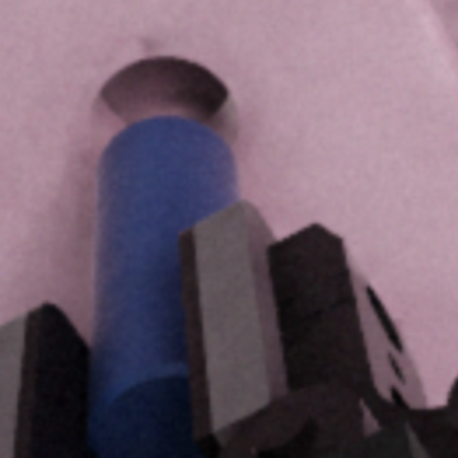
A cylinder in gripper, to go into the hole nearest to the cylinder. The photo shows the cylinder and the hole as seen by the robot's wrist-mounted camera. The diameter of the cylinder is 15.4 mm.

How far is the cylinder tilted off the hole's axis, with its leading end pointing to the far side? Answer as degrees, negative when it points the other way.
-1

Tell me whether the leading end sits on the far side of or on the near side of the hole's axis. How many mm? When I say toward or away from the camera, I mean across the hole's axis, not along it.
1.8 mm to the far side

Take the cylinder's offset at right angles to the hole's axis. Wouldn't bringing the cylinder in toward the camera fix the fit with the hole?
Yes

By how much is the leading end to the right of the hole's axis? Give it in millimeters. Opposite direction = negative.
0.4

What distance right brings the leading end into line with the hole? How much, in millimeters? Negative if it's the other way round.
-0.4

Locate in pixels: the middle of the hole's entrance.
(164, 125)

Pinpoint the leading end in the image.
(166, 177)

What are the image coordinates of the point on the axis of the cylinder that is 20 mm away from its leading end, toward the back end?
(169, 272)

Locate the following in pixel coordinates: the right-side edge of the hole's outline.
(237, 126)

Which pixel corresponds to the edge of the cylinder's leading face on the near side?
(167, 112)

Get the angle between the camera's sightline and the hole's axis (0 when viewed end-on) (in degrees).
26

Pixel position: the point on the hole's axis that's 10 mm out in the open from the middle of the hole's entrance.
(163, 166)

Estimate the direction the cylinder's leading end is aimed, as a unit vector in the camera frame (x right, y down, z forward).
[0.00, -0.49, 0.87]

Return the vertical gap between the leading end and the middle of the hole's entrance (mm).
8.8

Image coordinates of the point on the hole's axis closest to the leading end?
(163, 161)

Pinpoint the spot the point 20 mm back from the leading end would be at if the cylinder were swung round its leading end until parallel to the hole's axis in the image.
(165, 270)

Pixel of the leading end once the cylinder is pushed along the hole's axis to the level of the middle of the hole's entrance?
(167, 140)
